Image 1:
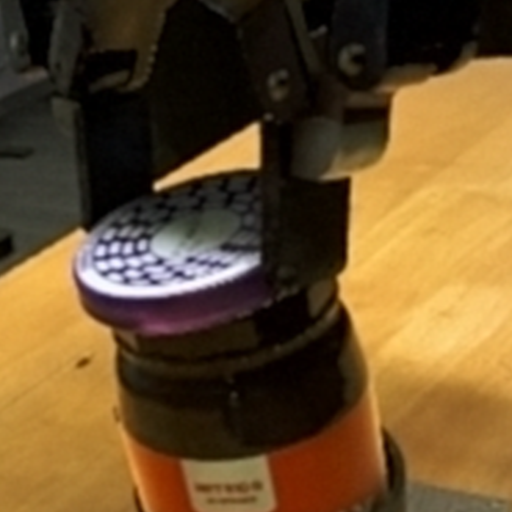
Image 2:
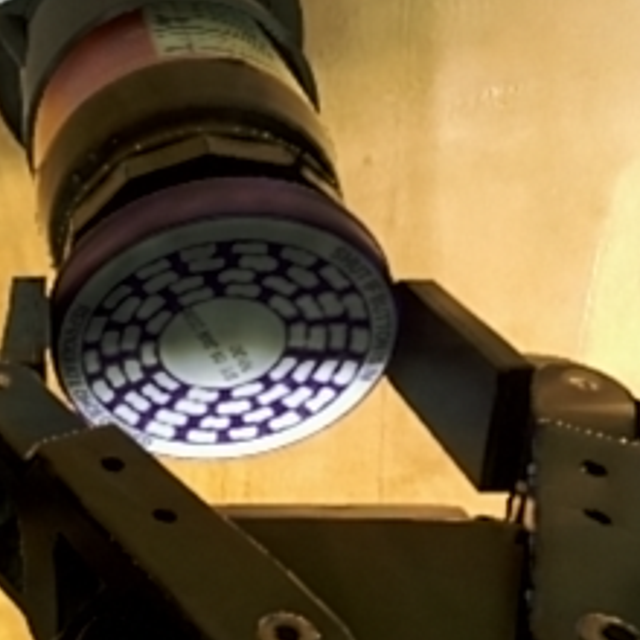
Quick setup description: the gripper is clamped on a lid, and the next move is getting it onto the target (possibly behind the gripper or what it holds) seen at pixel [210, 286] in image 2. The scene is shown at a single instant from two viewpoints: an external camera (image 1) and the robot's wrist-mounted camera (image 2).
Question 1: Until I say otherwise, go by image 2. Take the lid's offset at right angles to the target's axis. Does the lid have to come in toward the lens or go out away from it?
in

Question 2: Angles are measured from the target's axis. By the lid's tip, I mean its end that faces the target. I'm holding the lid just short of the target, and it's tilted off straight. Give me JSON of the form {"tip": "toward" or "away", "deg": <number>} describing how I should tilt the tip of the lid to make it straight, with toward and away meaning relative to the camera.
{"tip": "away", "deg": 5}

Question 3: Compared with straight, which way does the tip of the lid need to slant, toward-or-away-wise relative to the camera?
Away from the camera

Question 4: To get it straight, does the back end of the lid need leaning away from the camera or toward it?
Toward the camera
